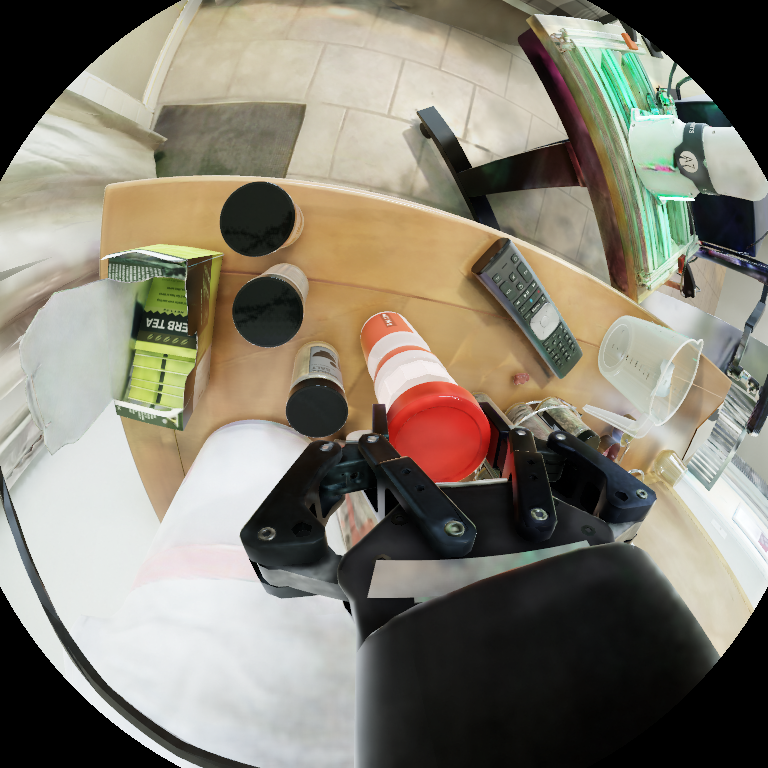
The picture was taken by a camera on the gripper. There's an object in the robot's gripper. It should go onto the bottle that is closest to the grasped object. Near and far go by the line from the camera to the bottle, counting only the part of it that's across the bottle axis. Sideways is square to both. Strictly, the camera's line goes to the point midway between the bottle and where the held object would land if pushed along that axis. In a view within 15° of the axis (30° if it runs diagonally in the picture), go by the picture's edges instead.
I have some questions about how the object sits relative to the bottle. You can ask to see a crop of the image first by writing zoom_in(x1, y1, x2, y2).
zoom_in(320, 320, 510, 510)
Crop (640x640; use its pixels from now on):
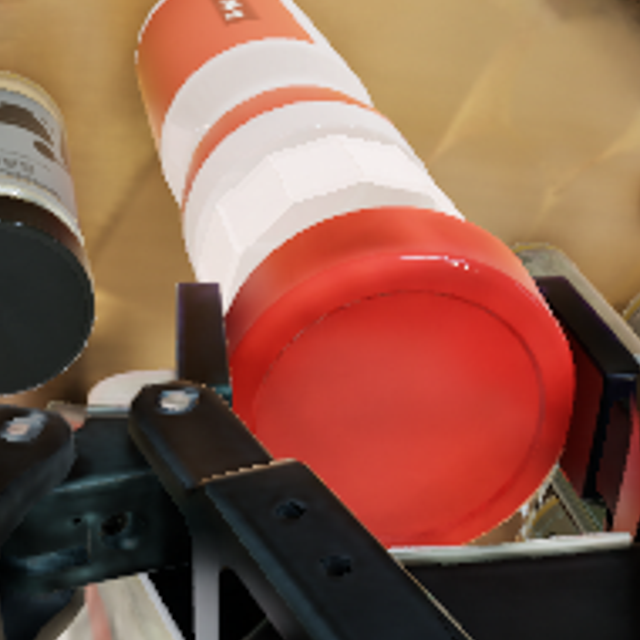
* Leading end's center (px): (384, 362)
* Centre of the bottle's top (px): (351, 299)
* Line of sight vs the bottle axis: 38°
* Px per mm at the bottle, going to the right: 5.8
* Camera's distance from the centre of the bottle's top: 17.5 cm
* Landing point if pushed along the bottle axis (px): (354, 308)

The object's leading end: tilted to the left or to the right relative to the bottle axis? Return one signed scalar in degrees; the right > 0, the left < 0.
+6

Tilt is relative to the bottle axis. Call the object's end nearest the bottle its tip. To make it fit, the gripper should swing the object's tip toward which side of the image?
Left

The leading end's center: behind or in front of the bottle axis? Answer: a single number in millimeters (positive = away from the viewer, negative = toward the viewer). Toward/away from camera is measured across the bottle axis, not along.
+1.9

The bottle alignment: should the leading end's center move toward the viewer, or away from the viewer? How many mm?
1.9 mm toward

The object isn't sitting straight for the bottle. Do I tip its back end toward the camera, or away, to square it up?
Away
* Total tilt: 15°
